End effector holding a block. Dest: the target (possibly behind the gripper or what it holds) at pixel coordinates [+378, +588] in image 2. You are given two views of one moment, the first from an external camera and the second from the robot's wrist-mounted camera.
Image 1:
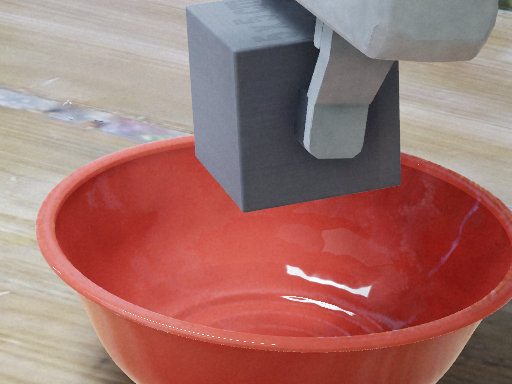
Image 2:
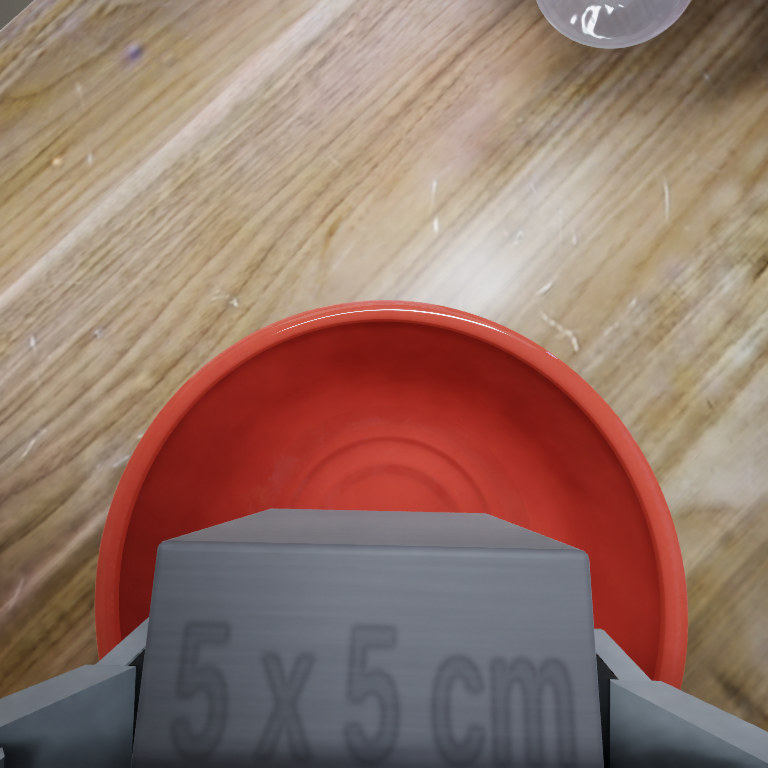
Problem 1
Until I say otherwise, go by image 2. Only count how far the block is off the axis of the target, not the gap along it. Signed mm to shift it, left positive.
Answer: 1.4 mm

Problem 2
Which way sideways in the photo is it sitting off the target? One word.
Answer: right

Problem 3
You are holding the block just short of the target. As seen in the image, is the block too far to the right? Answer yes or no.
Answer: Yes

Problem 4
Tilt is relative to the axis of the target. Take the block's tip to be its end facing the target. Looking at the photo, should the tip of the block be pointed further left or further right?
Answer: It should be pointed further right.

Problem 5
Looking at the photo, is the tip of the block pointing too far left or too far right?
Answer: It's pointing too far left.

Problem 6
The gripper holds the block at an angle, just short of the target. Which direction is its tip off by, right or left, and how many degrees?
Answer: Left, 2 degrees

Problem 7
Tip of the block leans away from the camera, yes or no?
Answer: Yes

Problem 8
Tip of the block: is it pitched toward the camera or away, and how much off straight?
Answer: Away, 6°

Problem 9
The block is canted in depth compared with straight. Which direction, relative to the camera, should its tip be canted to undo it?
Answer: Toward the camera

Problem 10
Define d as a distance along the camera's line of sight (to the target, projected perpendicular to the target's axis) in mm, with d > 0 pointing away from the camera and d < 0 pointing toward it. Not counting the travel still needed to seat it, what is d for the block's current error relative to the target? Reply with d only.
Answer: 2.8

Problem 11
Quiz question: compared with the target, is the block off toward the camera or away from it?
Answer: Away from it

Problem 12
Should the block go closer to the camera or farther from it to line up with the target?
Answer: Closer
